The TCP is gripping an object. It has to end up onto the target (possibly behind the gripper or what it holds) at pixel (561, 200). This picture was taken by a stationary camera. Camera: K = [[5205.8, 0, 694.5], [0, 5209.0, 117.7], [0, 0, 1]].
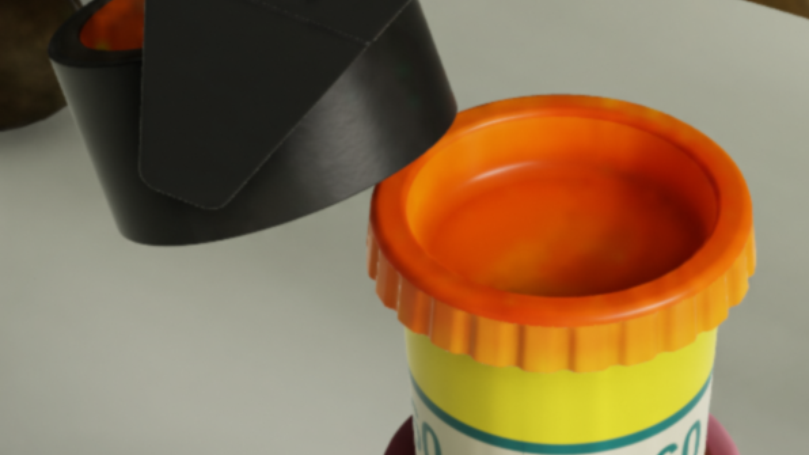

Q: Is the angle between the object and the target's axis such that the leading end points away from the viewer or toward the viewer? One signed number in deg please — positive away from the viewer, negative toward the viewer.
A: -17.6

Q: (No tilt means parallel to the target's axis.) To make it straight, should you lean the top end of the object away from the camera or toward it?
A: toward

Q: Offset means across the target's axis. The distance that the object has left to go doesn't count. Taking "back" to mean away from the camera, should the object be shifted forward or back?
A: back

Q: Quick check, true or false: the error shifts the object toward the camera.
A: True

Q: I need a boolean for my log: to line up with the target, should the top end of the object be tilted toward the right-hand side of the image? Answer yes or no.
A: yes

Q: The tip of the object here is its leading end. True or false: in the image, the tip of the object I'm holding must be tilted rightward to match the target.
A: False

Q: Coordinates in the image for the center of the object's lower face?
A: (288, 167)

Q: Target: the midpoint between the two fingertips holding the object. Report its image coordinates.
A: (234, 126)

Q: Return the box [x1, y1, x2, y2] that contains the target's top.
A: [370, 91, 750, 316]

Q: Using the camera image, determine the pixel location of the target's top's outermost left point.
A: (369, 202)

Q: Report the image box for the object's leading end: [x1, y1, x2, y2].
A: [118, 88, 458, 249]

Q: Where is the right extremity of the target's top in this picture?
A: (753, 197)

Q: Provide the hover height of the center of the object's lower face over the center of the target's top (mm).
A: 12.4

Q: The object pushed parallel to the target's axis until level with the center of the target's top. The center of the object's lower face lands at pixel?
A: (290, 245)

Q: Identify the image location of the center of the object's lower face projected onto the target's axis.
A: (562, 122)
